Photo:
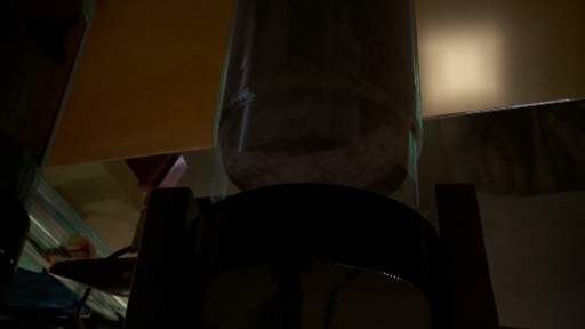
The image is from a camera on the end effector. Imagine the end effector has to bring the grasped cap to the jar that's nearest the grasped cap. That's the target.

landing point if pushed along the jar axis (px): (316, 159)

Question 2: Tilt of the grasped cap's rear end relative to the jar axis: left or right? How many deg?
0°
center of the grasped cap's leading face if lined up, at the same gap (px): (310, 259)
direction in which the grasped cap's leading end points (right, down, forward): [0.05, -0.81, 0.59]
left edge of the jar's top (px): (221, 161)
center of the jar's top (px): (315, 165)
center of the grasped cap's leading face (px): (312, 253)
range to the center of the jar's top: 13.4 cm

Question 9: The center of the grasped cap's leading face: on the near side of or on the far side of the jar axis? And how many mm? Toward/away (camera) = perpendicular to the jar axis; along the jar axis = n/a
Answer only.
near side, 2 mm

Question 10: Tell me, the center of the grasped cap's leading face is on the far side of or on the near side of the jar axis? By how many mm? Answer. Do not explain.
near side, 2 mm
